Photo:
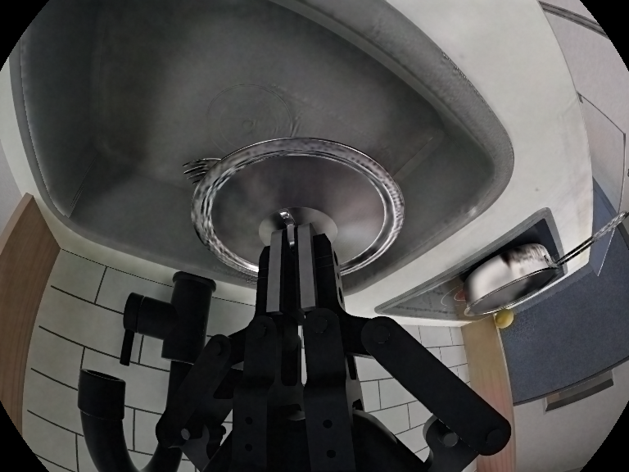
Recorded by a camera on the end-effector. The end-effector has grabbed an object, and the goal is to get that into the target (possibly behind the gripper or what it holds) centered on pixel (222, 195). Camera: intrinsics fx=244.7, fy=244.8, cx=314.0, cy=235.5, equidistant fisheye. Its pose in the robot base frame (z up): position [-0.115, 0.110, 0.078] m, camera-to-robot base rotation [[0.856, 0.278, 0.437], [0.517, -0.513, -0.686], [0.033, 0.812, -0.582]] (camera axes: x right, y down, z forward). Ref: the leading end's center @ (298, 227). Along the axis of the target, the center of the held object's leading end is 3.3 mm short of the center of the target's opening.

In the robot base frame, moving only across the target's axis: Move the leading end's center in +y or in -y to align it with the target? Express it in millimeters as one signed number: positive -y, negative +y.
-1
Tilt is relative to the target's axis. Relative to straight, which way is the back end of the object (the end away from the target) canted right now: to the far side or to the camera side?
Camera side
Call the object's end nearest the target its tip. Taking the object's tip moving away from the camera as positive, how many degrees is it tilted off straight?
2°
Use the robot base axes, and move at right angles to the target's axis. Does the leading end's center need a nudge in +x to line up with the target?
No
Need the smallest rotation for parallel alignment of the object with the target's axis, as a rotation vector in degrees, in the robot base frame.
[2, 1, 0]
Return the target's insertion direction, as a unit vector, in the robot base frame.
[0.00, 0.00, -1.00]
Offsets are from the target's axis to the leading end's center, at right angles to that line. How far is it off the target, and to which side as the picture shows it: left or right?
35 mm to the right
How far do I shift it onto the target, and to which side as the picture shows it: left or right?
35 mm to the left
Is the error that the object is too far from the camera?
Yes
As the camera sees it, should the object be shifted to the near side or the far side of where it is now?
the near side
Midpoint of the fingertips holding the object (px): (299, 251)
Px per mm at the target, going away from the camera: 1.6
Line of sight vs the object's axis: 51 degrees
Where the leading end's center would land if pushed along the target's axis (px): (298, 222)
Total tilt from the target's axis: 2 degrees
